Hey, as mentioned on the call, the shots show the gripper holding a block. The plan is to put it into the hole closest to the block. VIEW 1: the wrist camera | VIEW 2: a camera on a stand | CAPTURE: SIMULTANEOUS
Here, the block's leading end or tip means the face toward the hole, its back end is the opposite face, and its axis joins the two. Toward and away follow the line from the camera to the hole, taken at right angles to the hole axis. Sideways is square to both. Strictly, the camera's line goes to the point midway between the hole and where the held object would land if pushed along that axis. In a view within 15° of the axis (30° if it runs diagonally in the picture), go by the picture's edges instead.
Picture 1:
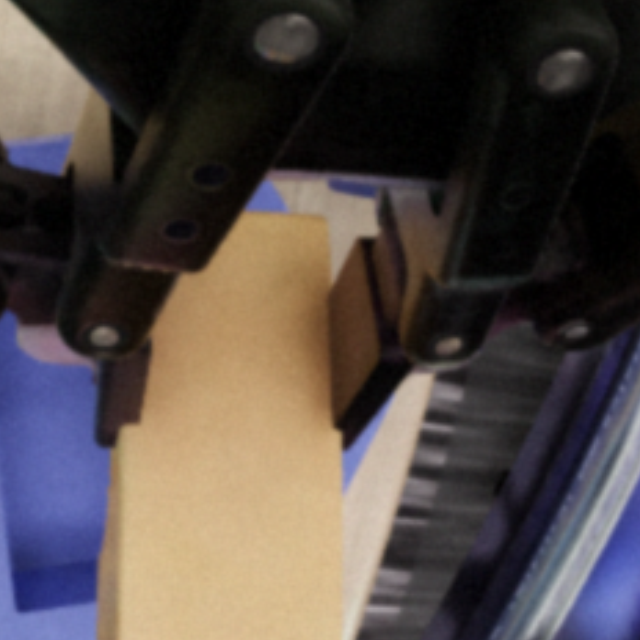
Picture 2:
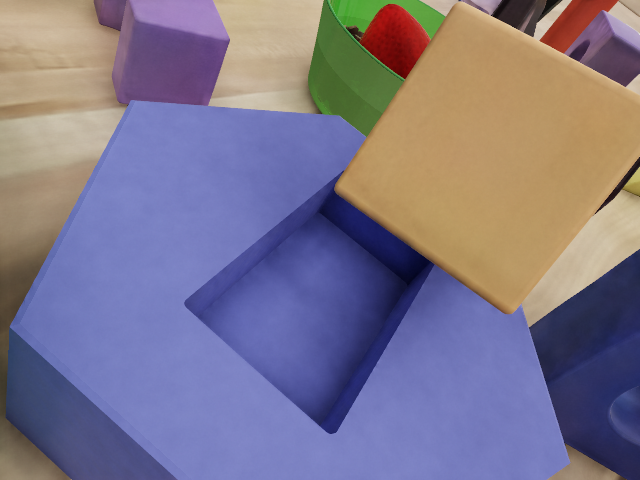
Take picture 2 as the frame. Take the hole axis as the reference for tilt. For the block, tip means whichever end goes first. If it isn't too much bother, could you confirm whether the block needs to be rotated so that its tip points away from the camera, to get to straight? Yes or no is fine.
Yes
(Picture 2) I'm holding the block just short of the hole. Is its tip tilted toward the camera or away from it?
Toward the camera.
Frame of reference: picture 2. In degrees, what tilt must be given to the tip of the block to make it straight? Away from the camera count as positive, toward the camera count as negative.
+28°
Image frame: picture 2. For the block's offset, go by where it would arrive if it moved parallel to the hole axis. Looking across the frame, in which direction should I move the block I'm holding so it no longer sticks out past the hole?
To the left.
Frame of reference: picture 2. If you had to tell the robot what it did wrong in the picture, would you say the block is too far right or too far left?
I'd say it's too far right.
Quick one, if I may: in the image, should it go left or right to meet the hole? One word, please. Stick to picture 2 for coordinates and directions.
left
